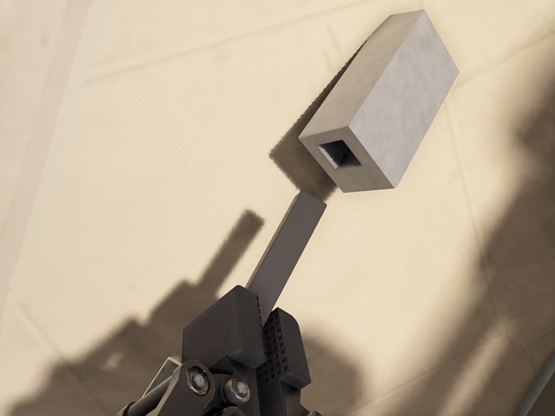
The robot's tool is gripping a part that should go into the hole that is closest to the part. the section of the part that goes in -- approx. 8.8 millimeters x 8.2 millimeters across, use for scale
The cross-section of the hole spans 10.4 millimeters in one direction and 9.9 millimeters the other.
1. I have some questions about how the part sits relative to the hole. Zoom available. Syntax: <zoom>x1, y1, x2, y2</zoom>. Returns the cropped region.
<zoom>230, 110, 450, 330</zoom>
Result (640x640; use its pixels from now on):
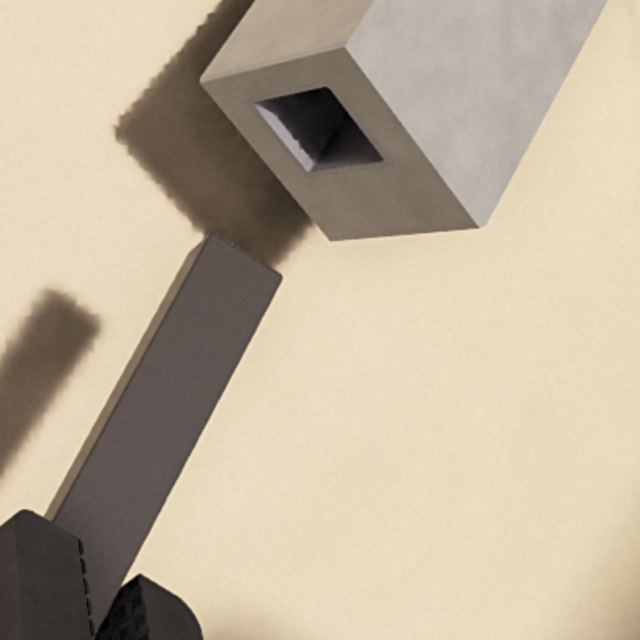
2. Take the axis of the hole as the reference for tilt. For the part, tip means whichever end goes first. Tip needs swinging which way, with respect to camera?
Away from the camera.
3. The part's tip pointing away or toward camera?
toward
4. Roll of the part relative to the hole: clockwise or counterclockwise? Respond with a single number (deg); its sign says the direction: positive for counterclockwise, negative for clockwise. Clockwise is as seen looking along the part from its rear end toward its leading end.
26
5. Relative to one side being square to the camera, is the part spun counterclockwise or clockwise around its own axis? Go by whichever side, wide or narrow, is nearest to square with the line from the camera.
clockwise
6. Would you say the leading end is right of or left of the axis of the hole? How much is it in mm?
0.2 mm right
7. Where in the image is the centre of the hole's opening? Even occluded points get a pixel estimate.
(317, 131)
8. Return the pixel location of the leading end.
(236, 261)
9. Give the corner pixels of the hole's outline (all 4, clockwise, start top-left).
(251, 102), (327, 86), (385, 161), (308, 172)
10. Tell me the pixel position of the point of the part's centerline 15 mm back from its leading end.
(157, 403)
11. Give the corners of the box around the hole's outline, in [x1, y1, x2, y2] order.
[251, 86, 385, 172]
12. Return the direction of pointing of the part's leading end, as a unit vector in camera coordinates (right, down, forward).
[0.49, -0.84, 0.24]
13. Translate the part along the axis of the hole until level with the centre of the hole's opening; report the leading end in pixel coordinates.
(320, 131)
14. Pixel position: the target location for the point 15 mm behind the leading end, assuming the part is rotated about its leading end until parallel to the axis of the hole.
(153, 391)
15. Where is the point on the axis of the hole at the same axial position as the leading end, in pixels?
(234, 261)
